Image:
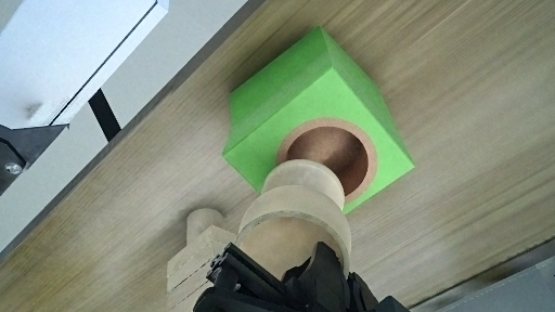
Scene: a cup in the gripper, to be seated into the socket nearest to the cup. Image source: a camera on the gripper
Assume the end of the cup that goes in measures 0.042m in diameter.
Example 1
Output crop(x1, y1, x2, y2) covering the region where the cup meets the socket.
crop(190, 50, 420, 280)
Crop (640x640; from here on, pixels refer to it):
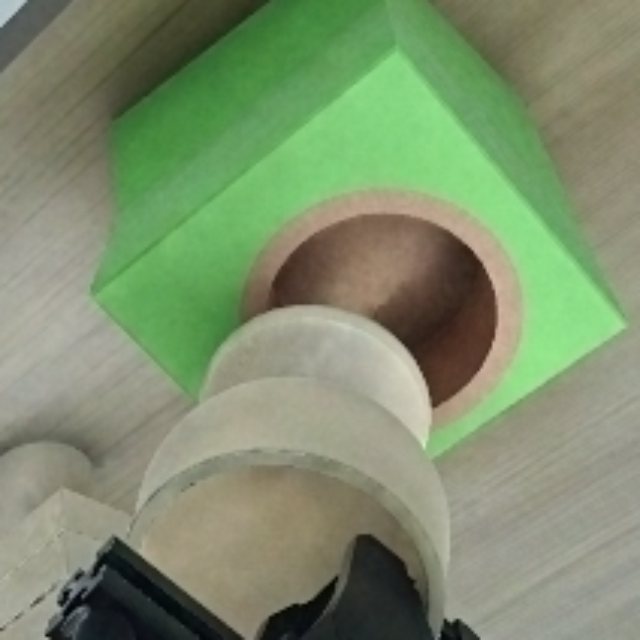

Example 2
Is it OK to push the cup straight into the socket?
Not yet. Swing the cup's rear end 4.8 degrees to the right and 3.4 degrees further from the camera, pivoting on its leading end. Shift the cup 13.2 mm to the right and 11.5 mm nearer to the camera. Then slide it straight in.
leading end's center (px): (314, 410)
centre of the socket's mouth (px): (380, 320)
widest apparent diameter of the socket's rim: 233 px
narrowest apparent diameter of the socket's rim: 206 px
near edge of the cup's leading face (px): (307, 303)
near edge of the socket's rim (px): (375, 213)
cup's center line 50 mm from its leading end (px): (285, 567)
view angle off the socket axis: 26.7 degrees
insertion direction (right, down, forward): [0.04, -0.43, 0.90]
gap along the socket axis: 11.6 mm
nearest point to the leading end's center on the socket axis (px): (384, 350)
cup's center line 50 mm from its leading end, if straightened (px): (315, 583)
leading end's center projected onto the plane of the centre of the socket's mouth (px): (313, 378)
